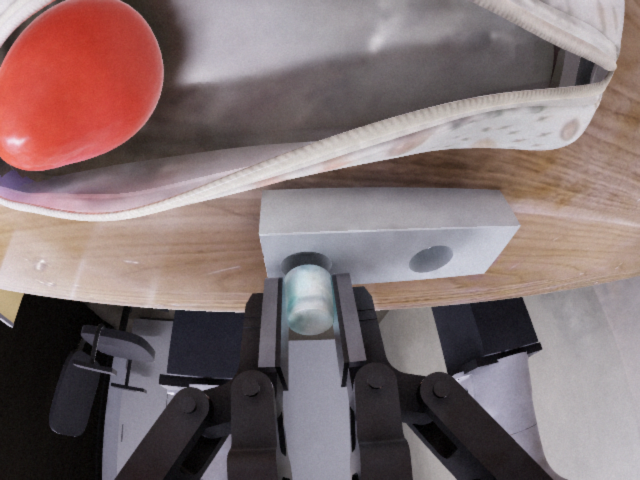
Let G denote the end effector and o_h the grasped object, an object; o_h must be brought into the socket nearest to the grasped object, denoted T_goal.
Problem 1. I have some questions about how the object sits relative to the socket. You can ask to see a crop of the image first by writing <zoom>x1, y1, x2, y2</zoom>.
<zoom>230, 240, 370, 380</zoom>
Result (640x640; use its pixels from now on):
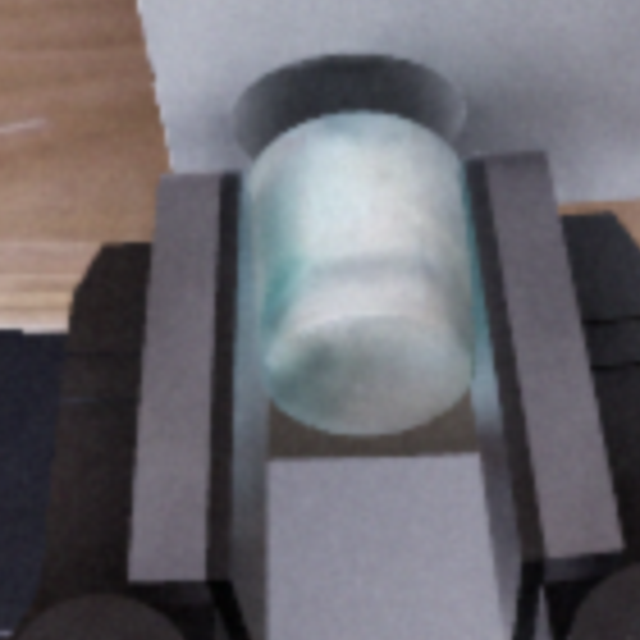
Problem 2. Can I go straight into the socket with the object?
No. Swing the object's tail end 14 degrees away from the camera, pivoting on its leading end. Move the object 4.4 mm toward the camera. Then push it straight in.
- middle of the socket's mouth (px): (347, 122)
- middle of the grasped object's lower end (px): (356, 191)
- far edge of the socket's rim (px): (351, 182)
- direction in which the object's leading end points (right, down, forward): [-0.08, -0.61, 0.79]
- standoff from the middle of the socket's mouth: 4.2 mm
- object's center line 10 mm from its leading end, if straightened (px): (362, 297)
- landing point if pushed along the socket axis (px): (353, 149)
